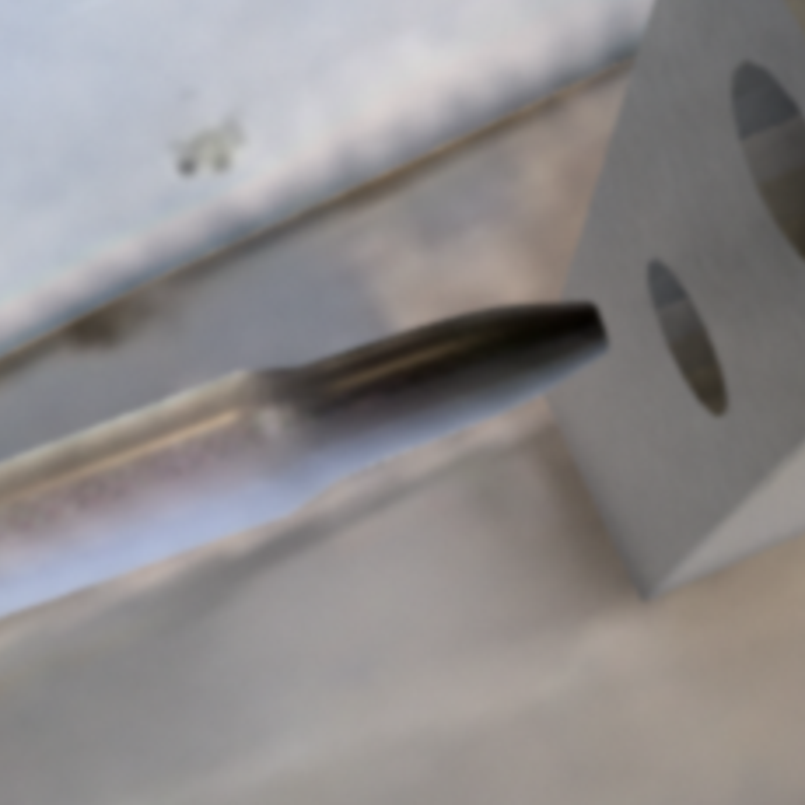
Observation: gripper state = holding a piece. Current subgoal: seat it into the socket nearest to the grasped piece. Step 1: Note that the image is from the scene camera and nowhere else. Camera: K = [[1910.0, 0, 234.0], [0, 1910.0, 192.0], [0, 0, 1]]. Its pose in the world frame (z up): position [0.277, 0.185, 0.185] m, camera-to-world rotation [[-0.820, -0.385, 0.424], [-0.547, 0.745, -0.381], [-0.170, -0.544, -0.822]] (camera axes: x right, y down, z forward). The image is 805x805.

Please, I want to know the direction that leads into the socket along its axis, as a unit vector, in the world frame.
[-0.59, -0.81, 0.00]

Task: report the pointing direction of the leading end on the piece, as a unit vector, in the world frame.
[-0.65, -0.76, 0.04]

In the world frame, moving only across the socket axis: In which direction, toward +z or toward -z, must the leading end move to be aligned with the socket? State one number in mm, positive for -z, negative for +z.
-0.8

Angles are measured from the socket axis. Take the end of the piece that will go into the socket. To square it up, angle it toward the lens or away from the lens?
Away from the lens

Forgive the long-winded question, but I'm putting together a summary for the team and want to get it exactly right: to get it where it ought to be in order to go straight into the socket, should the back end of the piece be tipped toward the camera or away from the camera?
Toward

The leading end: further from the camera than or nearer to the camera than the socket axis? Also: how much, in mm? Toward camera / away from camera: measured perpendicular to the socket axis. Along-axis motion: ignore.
2.3 mm further

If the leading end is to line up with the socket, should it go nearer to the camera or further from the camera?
nearer

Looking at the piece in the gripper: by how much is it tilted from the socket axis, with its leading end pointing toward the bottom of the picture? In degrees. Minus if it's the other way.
3.2

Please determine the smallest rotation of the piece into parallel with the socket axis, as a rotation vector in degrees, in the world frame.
[2, -1, 5]

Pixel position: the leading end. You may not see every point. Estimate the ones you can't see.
x=603, y=325

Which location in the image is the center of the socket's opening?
x=685, y=337

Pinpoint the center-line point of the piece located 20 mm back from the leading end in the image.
x=321, y=424

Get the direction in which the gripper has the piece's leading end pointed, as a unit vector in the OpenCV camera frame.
[0.94, -0.33, -0.02]

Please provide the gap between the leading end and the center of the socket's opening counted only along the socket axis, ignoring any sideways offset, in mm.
4.1

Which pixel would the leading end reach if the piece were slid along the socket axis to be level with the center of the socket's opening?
x=660, y=301

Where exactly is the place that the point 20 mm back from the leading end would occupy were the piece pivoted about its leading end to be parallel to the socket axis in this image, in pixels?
x=327, y=439

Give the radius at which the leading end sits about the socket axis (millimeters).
3.6
